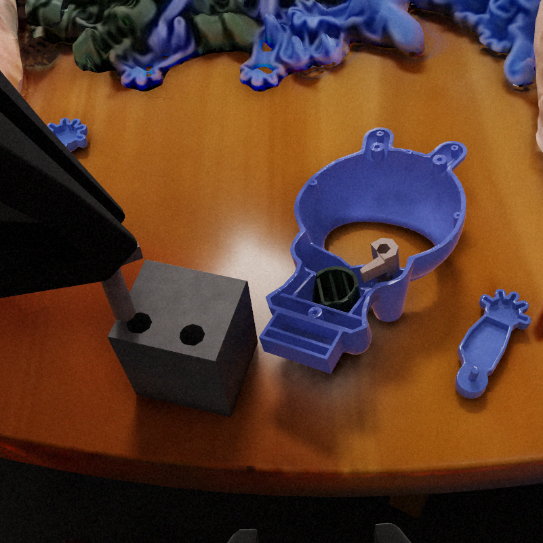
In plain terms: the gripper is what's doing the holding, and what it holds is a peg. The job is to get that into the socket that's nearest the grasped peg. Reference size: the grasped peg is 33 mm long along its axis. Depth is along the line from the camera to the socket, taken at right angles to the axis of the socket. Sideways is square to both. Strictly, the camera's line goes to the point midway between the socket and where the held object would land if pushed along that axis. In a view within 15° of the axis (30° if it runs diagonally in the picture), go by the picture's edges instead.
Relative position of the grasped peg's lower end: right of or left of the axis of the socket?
left
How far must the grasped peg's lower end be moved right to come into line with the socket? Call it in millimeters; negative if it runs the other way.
2.7
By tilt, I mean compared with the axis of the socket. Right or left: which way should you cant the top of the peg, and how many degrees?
Left, 2 degrees
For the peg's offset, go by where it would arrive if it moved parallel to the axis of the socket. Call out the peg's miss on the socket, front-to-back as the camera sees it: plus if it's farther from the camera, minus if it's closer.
+2.9 mm
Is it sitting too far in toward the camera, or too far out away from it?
Too far out away from it
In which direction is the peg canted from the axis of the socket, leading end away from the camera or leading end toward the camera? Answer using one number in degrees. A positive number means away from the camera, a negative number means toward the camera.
-1
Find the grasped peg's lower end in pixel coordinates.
(124, 313)
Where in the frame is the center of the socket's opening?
(139, 323)
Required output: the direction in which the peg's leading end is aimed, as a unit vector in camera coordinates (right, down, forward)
[-0.02, 0.57, 0.82]
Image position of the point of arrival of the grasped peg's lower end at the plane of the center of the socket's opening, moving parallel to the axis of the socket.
(127, 319)
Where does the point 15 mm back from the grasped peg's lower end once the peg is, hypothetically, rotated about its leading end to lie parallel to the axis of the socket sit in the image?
(112, 284)
